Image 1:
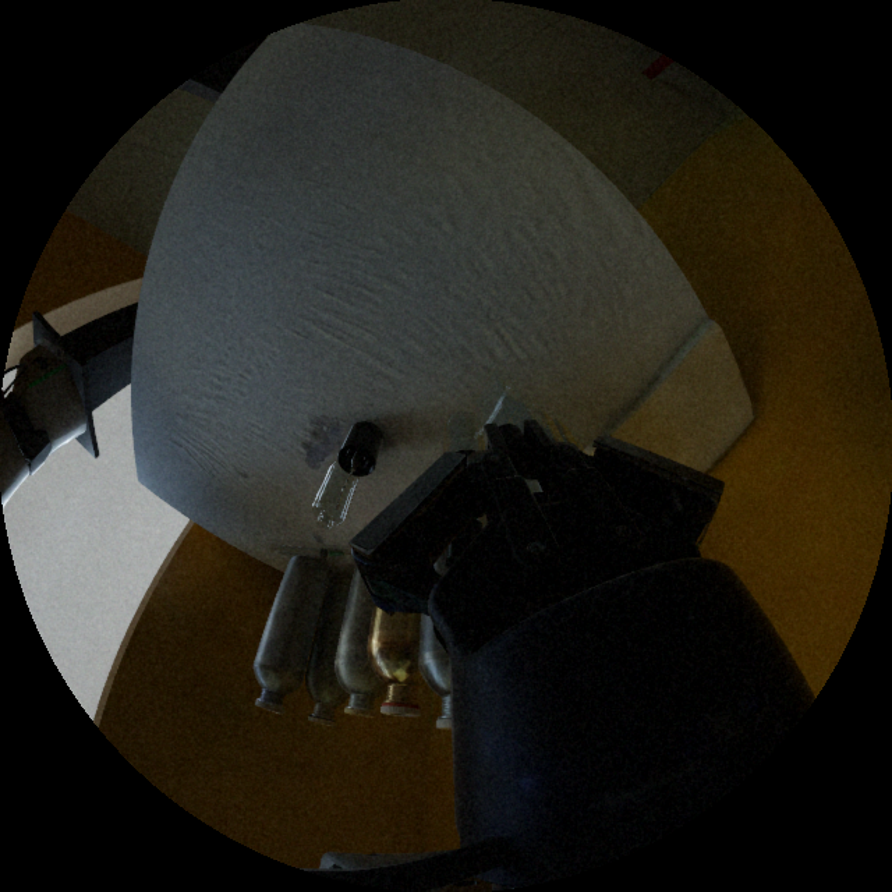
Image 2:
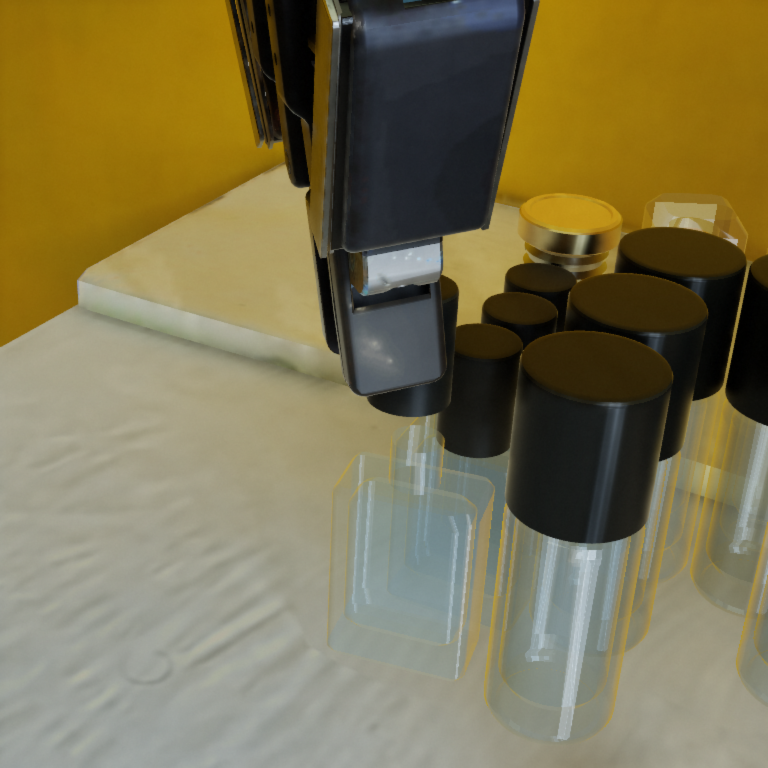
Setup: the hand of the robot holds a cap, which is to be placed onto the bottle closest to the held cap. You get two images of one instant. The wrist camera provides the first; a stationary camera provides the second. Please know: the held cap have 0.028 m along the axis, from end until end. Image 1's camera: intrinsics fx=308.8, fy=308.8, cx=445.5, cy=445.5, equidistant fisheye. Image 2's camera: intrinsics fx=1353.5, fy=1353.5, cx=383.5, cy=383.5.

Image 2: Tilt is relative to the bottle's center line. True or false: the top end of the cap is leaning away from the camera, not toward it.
True

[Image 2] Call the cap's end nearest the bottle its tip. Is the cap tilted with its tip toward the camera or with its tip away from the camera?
It's tilted 2° with its tip toward the camera.

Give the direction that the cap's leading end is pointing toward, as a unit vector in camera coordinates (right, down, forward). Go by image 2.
[-0.05, 0.89, 0.45]

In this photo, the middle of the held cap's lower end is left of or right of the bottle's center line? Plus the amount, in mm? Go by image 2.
Left, 3 mm

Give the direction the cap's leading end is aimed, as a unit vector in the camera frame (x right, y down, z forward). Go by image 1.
[-0.03, -0.56, 0.83]

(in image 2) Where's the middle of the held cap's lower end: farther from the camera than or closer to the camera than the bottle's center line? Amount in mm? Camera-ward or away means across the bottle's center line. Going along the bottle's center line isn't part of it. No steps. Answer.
Closer, 2 mm

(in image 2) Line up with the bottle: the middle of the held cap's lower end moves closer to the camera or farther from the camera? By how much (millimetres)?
Farther, 2 mm

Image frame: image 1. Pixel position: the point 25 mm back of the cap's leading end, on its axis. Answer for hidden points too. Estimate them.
(515, 462)

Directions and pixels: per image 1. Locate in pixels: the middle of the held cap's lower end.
(506, 437)

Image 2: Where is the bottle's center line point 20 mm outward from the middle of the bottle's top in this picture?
(423, 363)

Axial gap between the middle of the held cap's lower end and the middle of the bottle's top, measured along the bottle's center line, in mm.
12 mm

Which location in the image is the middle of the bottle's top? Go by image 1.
(505, 431)

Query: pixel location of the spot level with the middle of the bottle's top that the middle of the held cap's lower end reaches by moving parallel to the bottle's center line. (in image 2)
(405, 442)

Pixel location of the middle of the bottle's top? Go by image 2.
(417, 438)

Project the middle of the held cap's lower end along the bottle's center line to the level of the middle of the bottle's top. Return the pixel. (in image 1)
(503, 427)

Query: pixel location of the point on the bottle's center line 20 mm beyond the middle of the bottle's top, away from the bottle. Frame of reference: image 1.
(510, 449)

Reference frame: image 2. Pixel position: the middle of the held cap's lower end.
(408, 396)

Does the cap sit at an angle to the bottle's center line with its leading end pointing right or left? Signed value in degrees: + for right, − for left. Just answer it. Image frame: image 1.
-2

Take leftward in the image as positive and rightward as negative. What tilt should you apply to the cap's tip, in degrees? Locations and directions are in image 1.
-2°
